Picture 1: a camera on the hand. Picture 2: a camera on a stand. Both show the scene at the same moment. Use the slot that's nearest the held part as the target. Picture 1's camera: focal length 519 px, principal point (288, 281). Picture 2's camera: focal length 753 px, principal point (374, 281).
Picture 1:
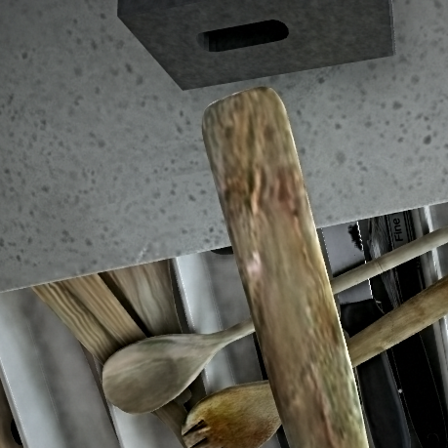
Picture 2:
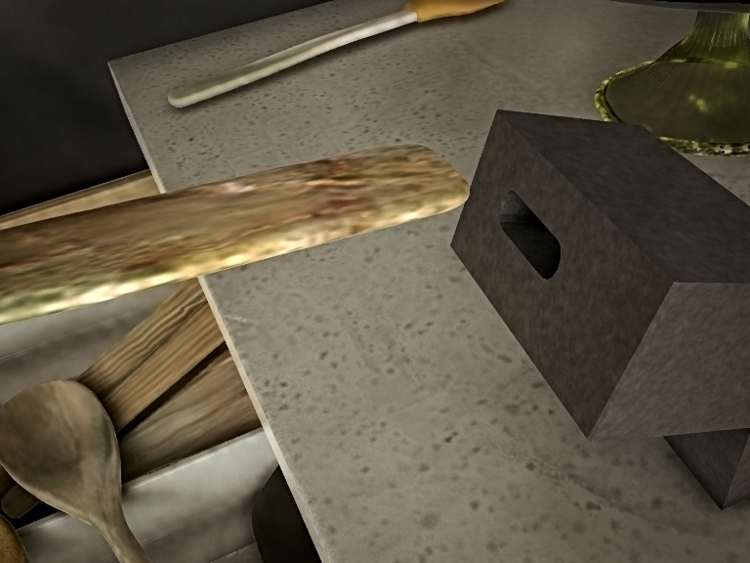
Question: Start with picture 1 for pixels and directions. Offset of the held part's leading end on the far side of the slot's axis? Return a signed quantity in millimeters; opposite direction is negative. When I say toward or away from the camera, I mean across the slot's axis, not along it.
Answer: -19
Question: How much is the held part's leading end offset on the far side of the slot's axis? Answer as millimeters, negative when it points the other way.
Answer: -19
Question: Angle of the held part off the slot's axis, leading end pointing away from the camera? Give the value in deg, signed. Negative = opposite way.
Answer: -7.5
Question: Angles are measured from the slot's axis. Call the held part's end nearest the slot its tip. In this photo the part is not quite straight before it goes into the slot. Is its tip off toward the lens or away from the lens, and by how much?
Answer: Toward the lens, 7.5°
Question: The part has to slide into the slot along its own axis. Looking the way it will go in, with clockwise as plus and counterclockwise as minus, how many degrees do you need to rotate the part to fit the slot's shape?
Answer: -1.9°
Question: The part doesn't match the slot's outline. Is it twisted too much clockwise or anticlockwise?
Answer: clockwise
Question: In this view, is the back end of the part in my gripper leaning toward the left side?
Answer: No
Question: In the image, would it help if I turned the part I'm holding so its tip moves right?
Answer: Yes
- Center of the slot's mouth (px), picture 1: (242, 36)
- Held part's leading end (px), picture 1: (235, 93)
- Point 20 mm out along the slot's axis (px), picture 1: (243, 92)
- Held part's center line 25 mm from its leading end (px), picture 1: (258, 177)
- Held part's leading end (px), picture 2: (451, 169)
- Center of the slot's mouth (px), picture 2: (528, 233)
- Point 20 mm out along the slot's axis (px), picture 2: (461, 231)
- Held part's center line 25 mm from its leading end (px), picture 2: (355, 193)
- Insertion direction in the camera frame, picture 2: [0.92, 0.01, 0.39]
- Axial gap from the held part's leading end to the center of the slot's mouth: 31 mm
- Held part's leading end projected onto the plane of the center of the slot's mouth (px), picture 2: (561, 177)
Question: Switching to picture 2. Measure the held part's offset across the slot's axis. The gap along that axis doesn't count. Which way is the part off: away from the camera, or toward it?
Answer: toward
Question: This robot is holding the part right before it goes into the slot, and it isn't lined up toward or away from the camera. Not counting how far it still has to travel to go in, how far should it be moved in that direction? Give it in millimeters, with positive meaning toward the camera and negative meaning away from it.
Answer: -12 mm
